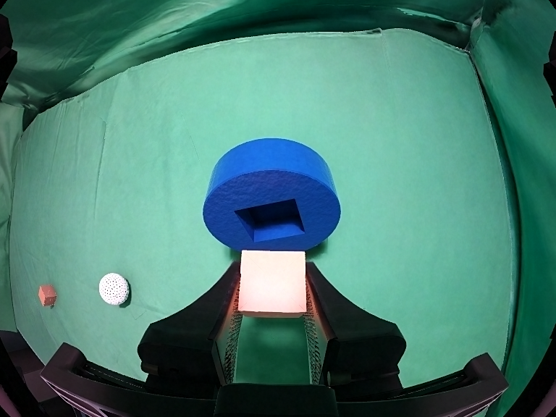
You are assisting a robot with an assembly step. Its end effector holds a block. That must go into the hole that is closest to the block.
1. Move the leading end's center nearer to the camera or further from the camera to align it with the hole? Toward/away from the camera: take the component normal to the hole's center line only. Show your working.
Leading end at [273, 260], hole at [271, 223]
Gap along the axis ≈ 28.2 mm
Pushed straight in, it lands at [272, 219]
Its miss has a component of 3.2 px nearer to the camera
Scale that way ≈ 1.0 px/mm
Offset = 3.2 / 1.0 = 3.2 mm
So: Further
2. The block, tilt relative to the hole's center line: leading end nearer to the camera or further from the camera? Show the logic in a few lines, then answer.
If it were straight, the block would be seen about 62° from end-on
It's seen about 71° from end-on
Its back end leans 71 - 62 = 9° further from the camera, so its leading end points nearer to the camera
So: Nearer
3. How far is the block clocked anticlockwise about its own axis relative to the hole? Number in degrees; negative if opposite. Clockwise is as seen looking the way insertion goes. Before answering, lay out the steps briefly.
Across its leading end, its midline runs from [244, 259] to [301, 261]
Matched to the hole, that would run from [246, 262] to [301, 258]
So it's rolled about 16° clockwise
So: -16
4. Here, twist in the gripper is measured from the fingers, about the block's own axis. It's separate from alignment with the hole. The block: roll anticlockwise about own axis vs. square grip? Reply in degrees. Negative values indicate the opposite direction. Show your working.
Across its leading end, its midline runs from [244, 259] to [301, 261]
Square in the fingers, that would run from [245, 259] to [301, 261]
So it's rolled about 0°
So: 0
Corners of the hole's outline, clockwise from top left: [233, 210], [294, 198], [305, 233], [253, 242]
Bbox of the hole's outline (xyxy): [233, 198, 305, 242]
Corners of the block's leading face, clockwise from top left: [241, 249], [305, 251], [298, 268], [247, 267]
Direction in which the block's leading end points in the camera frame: [0.01, -0.85, 0.52]
